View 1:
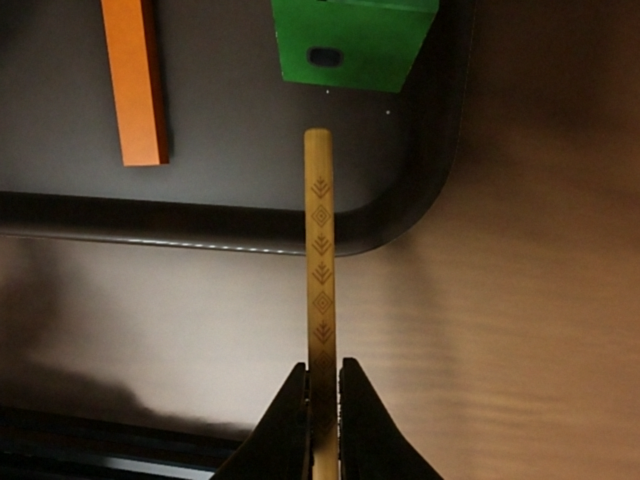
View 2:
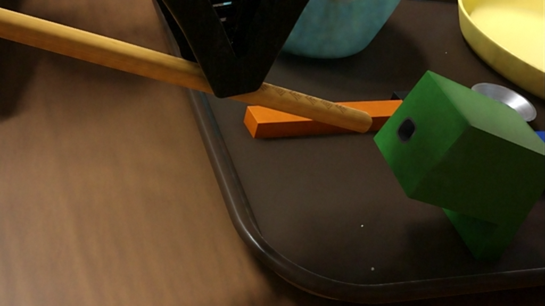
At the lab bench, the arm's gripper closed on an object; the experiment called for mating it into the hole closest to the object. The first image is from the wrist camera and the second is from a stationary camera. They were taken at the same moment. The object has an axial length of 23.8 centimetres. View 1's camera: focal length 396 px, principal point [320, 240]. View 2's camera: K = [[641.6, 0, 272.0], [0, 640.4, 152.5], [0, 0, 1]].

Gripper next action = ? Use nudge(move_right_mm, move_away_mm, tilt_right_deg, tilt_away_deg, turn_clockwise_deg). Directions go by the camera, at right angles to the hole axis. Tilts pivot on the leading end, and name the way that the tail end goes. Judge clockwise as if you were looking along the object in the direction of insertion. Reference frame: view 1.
nudge(-0.2, -2.9, -7, 0, 0)
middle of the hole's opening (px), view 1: [325, 57]
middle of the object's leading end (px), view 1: [318, 131]
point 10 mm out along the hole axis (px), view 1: [321, 95]
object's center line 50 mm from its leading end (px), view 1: [321, 330]
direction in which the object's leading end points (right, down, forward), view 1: [-0.02, -1.00, 0.09]
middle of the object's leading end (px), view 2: [366, 123]
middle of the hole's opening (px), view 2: [406, 130]
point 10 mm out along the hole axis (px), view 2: [387, 123]
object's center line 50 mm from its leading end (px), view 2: [256, 92]
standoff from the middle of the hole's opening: 18.2 mm
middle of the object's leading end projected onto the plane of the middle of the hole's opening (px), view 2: [401, 136]
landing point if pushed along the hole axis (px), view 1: [325, 63]
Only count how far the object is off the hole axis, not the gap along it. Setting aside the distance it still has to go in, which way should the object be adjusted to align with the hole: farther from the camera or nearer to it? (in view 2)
Nearer
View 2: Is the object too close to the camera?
No.
